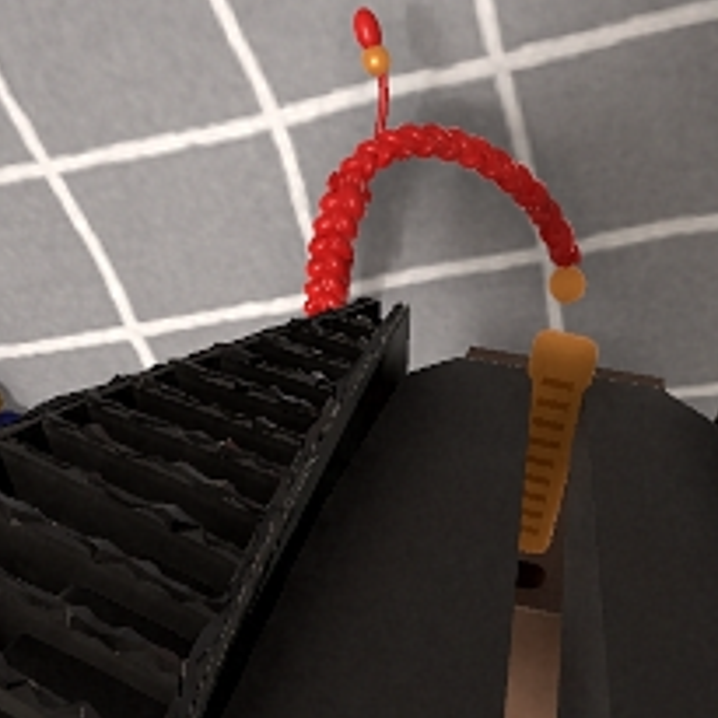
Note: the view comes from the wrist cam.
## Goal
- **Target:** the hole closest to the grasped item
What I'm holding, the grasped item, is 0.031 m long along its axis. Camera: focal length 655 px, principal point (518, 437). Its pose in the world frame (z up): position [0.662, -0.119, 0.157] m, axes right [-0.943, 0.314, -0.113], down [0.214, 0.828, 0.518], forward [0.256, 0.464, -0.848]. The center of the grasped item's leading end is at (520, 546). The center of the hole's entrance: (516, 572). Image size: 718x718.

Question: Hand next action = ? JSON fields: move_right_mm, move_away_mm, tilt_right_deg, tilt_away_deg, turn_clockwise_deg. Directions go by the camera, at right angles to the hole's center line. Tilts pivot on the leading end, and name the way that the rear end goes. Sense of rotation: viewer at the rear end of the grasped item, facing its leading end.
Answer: {"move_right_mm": -0.1, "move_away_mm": 2.3, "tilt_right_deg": -4, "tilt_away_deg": 0, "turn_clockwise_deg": 0}
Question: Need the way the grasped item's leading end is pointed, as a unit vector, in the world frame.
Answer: [0.47, 0.88, 0.00]
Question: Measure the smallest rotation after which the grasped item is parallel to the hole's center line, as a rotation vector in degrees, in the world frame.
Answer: [0, 0, 3]
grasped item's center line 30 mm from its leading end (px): (567, 339)
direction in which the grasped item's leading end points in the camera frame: [-0.17, 0.83, 0.53]
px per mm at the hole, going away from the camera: 5.0
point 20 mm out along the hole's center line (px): (532, 455)
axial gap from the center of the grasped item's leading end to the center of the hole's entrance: 7.1 mm
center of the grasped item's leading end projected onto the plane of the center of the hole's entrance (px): (515, 584)
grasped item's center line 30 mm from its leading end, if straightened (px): (551, 336)
